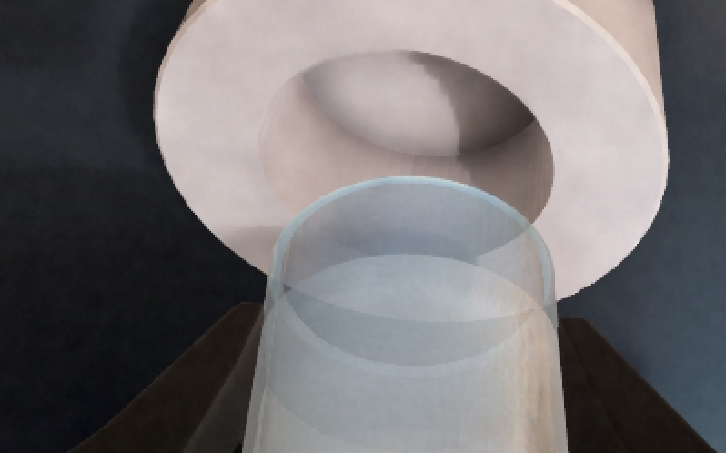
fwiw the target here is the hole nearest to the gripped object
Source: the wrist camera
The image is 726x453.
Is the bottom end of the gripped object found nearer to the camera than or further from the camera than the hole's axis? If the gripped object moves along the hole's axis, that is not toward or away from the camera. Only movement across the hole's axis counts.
further
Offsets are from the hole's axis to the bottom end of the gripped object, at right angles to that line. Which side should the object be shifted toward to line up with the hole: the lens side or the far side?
the lens side
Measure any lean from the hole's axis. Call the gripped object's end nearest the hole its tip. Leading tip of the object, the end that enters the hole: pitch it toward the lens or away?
Toward the lens
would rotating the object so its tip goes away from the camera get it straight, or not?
no
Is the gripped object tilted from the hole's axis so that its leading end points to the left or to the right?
left
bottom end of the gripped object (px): [411, 280]
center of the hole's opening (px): [404, 165]
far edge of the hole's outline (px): [388, 259]
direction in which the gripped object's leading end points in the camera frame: [0.02, -0.54, 0.84]
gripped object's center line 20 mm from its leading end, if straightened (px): [387, 430]
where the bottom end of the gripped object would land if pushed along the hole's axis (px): [423, 207]
